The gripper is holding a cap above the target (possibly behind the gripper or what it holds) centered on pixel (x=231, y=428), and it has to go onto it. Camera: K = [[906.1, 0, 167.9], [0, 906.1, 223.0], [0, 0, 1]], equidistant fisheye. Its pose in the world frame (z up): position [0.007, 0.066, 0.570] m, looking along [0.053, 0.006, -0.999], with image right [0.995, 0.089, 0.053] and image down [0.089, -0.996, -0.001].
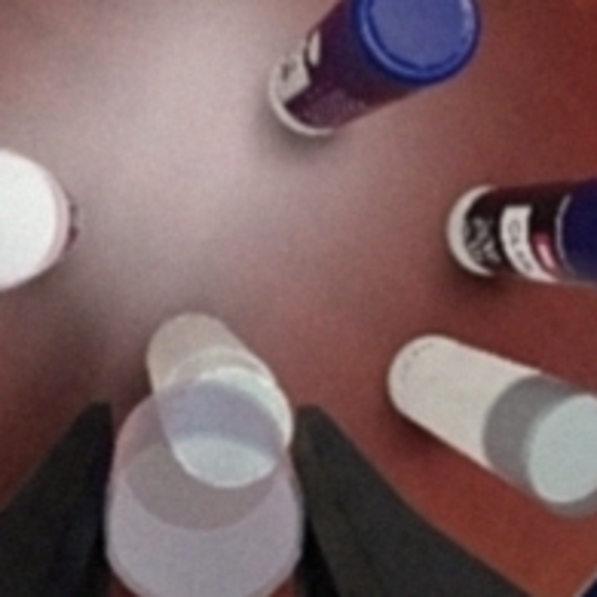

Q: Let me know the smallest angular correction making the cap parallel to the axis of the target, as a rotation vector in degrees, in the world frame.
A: [-6, 4, 0]

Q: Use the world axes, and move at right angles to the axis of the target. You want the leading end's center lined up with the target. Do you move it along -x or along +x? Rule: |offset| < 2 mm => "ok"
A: +x

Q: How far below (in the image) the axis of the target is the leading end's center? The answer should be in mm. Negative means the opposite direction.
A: -2.1

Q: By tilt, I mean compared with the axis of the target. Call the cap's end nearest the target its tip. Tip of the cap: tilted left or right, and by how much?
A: Right by 4°

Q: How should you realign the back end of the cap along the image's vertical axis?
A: Tilt it up

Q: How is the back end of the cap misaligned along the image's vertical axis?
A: Tilted down

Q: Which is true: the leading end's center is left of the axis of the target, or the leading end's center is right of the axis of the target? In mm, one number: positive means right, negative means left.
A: -8.1

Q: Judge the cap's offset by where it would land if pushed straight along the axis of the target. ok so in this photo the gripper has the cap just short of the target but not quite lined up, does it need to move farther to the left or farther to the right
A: farther to the right

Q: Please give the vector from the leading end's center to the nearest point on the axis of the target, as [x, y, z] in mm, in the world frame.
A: [8.3, -1.4, 0.0]

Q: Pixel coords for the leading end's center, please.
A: [201, 460]

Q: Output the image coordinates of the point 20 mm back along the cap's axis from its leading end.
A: [203, 514]

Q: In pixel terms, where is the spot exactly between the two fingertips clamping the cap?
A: [203, 437]

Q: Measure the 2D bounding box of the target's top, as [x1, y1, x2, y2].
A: [169, 368, 291, 486]

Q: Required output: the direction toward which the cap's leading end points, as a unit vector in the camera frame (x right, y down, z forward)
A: [0.02, -0.10, 1.00]

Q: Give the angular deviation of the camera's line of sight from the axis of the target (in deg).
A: 15°

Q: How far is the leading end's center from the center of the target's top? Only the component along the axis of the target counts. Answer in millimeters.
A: Can't tell exactly when looking along the axis: probably 26 to 44 mm. A look from the side would help.

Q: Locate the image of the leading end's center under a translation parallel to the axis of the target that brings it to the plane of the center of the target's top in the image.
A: [186, 417]

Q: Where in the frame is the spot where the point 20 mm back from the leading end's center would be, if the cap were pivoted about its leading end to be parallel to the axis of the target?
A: [215, 500]

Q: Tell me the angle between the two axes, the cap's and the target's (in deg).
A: 7°
